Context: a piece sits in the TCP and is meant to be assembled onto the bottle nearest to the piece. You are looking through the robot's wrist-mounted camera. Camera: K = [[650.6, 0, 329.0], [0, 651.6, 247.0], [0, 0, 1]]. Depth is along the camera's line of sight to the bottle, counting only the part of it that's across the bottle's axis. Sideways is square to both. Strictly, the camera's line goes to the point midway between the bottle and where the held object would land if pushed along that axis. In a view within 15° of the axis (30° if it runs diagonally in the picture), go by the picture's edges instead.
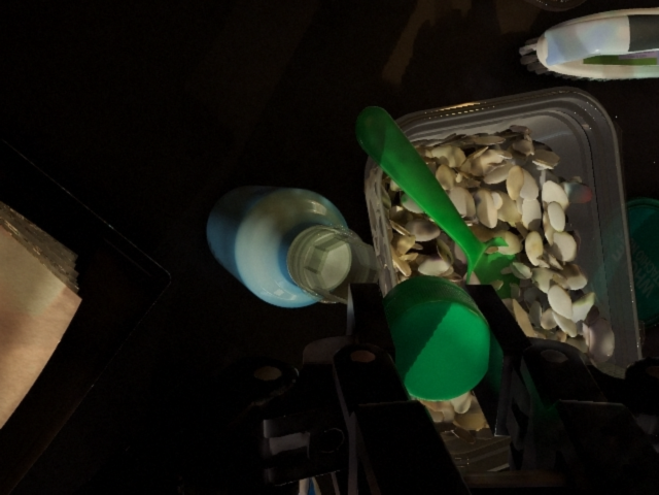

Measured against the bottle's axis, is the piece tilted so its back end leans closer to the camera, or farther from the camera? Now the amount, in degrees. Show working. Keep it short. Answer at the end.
Leading end at (424, 323)
10 mm back along its center line: (432, 338)
If it were straight, that would be at (443, 332)
The difference has a component of 6.8 px closer to the camera
At about 3.75 px/mm, that's 6.8 / 3.75 = 1.8 mm
Its back end leans asin(1.8 / 10) = 10° that way, so its leading end points farther from the camera
=> Closer, 10 degrees
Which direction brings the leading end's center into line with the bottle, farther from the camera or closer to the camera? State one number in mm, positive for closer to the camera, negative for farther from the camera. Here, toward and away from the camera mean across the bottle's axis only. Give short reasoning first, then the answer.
Leading end at (424, 323), bottle at (349, 271)
Gap along the axis ≈ 38.3 mm
Pushed straight on, it lands at (369, 296)
Its miss has a component of 28.5 px farther from the camera
Scale that way ≈ 3.05 px/mm
Offset = 28.5 / 3.05 = 9.3 mm
=> 9.3
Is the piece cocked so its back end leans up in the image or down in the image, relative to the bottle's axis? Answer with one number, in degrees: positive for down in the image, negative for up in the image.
14
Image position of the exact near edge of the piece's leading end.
(381, 301)
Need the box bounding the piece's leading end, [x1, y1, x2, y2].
[375, 275, 474, 369]
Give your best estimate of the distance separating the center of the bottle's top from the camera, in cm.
19.7 cm
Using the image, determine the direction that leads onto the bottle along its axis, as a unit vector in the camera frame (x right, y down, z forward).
[-0.30, -0.10, 0.95]
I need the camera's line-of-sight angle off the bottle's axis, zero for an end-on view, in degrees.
21 degrees
